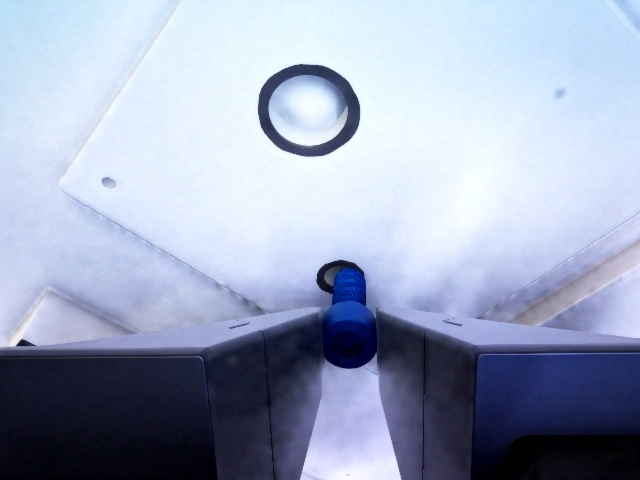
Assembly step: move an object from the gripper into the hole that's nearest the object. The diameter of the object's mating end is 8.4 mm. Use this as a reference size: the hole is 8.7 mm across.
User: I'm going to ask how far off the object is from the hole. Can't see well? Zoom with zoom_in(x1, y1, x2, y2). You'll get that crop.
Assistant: zoom_in(270, 220, 460, 410)
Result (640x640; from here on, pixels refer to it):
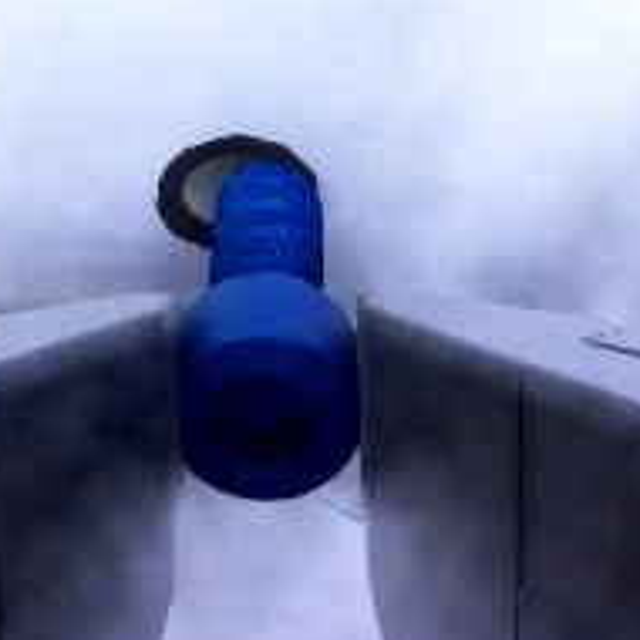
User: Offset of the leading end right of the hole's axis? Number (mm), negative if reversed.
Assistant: 2.5
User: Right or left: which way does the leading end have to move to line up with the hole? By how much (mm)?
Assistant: Left, 2.5 mm
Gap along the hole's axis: 3.8 mm
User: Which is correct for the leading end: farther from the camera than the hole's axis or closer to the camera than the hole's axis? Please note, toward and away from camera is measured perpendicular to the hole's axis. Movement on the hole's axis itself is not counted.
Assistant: Closer
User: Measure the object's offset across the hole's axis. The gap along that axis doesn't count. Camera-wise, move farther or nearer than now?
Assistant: Farther
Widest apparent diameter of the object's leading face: 107 px
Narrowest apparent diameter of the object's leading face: 94 px
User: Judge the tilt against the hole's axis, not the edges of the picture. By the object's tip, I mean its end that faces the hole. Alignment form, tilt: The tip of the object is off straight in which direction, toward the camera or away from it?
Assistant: The tip is off straight by 16° away from the camera.
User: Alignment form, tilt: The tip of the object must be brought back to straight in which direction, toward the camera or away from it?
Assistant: The tip must be brought back 16° toward the camera.
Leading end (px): [268, 207]
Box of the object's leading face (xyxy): [214, 160, 321, 254]
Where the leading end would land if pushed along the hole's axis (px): [267, 174]
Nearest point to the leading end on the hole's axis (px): [236, 229]
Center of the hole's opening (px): [236, 195]
